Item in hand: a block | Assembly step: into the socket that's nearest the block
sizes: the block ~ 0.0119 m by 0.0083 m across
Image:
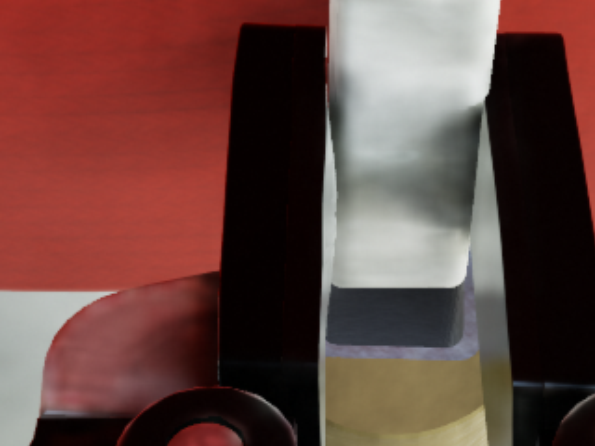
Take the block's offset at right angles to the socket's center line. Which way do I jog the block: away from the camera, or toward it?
away

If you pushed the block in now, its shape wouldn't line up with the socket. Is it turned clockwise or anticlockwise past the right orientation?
It's turned anticlockwise past it.

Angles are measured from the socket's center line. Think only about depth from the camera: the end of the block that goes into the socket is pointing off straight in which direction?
Toward the camera

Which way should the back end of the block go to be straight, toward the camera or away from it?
Toward the camera, by 4.6°.

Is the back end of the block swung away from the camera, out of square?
Yes
